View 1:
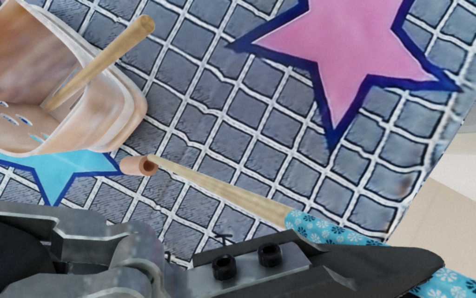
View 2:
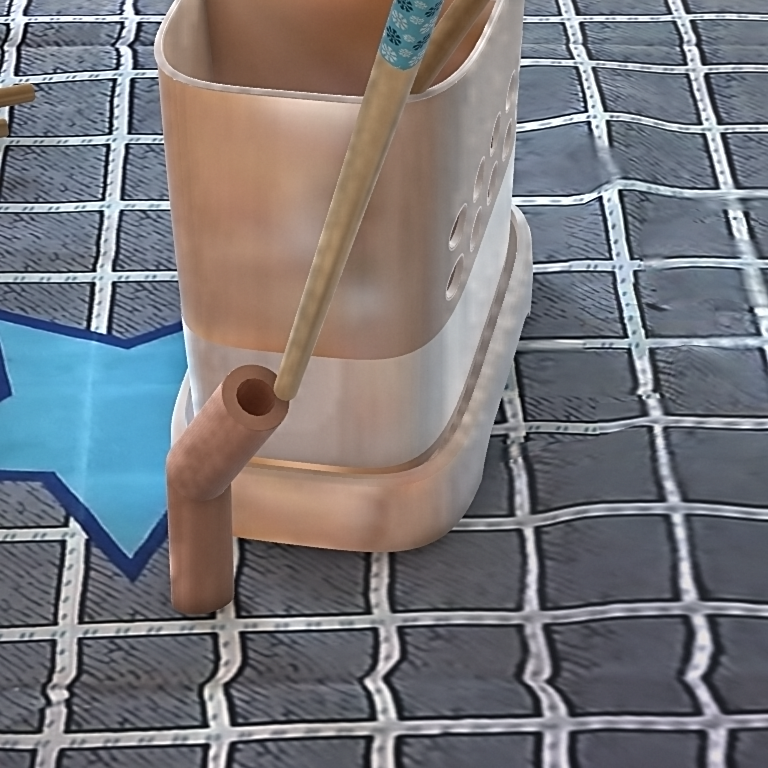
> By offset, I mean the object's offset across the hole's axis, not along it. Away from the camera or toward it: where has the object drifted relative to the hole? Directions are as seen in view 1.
Away from it
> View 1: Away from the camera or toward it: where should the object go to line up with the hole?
Toward it
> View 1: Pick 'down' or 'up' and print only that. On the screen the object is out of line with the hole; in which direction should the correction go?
down
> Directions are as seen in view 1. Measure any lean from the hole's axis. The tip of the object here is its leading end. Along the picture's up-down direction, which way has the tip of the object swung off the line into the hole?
Upward
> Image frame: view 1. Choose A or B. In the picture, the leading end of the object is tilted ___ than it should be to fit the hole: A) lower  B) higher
B
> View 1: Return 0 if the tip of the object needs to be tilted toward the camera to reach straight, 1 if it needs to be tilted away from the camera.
0
